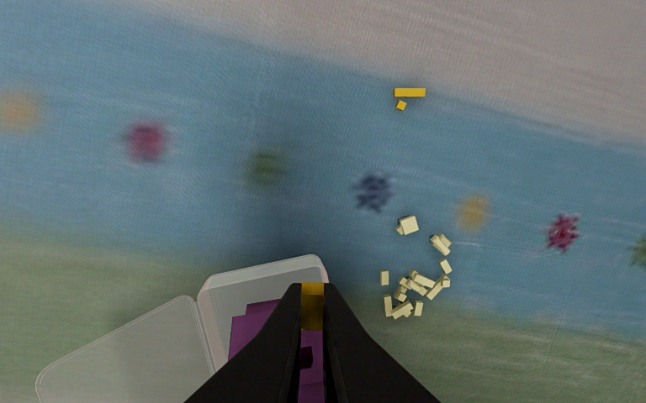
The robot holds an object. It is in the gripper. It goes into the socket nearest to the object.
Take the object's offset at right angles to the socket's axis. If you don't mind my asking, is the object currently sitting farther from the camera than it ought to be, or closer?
closer
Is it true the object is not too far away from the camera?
Yes
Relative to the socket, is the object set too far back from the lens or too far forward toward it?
Too far forward toward the lens, 8 mm.
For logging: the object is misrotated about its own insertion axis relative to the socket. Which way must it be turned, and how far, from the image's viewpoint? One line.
counterclockwise 8.1 degrees
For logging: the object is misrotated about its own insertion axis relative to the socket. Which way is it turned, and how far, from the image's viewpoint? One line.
clockwise 8.1 degrees
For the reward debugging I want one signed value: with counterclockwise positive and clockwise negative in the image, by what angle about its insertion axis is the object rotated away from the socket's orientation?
-8.1°
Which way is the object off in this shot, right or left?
It's off to the right.
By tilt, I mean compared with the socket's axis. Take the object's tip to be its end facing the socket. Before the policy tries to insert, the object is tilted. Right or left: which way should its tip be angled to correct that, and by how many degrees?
Right, 6.0 degrees
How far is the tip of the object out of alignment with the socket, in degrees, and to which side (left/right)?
6.0 degrees, left
